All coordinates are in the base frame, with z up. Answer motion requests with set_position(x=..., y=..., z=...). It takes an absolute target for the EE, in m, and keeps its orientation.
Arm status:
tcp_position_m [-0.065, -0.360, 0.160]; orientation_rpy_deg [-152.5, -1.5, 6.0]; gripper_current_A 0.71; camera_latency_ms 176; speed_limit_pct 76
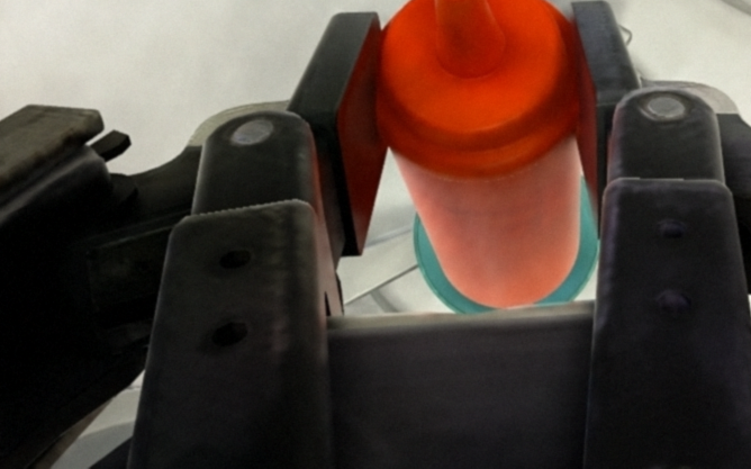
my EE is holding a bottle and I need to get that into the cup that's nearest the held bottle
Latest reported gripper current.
0.71 A
